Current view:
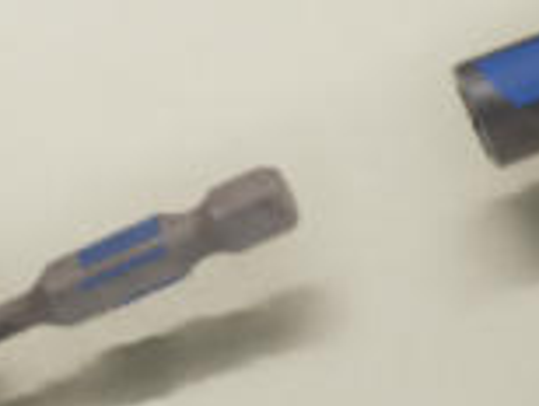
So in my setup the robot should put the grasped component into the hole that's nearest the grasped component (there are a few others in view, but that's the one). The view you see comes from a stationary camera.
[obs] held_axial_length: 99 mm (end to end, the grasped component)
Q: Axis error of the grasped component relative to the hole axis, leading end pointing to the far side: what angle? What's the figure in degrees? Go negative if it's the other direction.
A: -4
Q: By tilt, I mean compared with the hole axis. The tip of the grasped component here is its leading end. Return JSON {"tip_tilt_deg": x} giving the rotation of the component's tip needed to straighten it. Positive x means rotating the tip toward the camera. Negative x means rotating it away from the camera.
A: {"tip_tilt_deg": -4}
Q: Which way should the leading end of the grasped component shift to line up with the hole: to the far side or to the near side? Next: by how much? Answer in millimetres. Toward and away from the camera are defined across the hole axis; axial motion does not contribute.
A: Hard to tell from this view: somewhere between 10.0 mm to the near side and 12.0 mm to the far side. A closer look or another angle would help.
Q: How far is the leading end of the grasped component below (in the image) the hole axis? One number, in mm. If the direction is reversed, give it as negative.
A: 0.6
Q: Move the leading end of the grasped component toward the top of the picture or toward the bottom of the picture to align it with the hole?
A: Up
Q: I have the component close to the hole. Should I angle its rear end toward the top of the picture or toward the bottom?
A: Top
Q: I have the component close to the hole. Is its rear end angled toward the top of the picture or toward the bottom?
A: Bottom
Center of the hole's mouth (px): (473,118)
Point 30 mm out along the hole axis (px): (180,225)
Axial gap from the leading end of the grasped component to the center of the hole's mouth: 19.1 mm
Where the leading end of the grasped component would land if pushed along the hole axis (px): (475,124)
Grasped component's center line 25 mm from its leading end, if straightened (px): (53,279)
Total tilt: 6°
